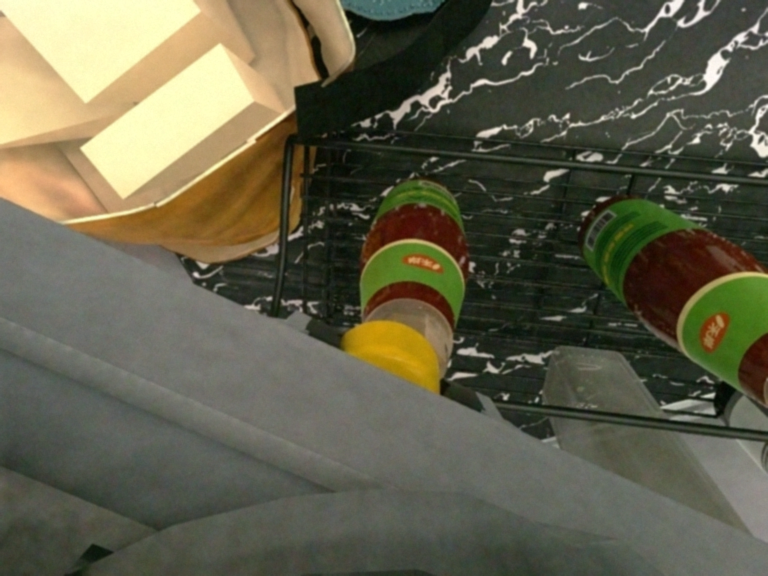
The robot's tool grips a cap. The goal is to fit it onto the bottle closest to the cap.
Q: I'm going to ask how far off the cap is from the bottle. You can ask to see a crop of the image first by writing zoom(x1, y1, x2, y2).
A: zoom(250, 240, 470, 460)
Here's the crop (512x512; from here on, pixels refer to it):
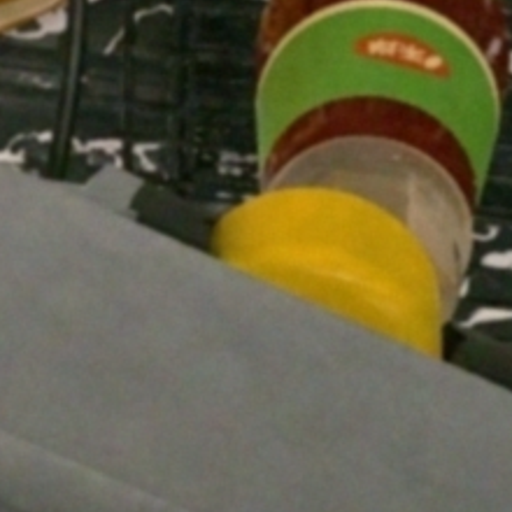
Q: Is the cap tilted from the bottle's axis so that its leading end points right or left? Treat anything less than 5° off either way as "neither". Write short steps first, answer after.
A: Leading end at (313, 299)
10 mm back along its center line: (304, 345)
If it were straight, that would be at (305, 347)
The difference has a component of 0.3 px left
At about 8.72 px/mm, that's 0.3 / 8.72 = 0.0 mm
Its tail end leans asin(0.0 / 10) = 0° that way
=> neither
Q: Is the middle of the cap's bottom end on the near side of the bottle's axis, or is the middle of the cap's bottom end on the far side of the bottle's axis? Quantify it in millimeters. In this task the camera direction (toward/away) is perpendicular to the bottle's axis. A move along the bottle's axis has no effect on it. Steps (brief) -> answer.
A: Leading end at (313, 299), bottle at (356, 306)
Gap along the axis ≈ 2.7 mm
Pushed straight on, it lands at (315, 288)
Its miss has a component of 12.0 px to the near side
Scale that way ≈ 6.81 px/mm
Offset = 12.0 / 6.81 = 1.8 mm
=> 1.8 mm to the near side
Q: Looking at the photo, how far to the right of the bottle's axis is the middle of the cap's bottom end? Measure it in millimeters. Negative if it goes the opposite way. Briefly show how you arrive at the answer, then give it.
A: Leading end at (313, 299), bottle at (356, 306)
Gap along the axis ≈ 2.7 mm
Pushed straight on, it lands at (315, 288)
Its miss has a component of 43.4 px left
Scale that way ≈ 7.97 px/mm
Offset = 43.4 / 7.97 = 5.4 mm
=> -5.4
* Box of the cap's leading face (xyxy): [189, 185, 440, 404]
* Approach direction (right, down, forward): [0.09, -0.38, 0.92]
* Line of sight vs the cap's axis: 32°
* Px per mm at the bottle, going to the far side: 6.8
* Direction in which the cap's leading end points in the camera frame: [0.10, -0.37, 0.93]
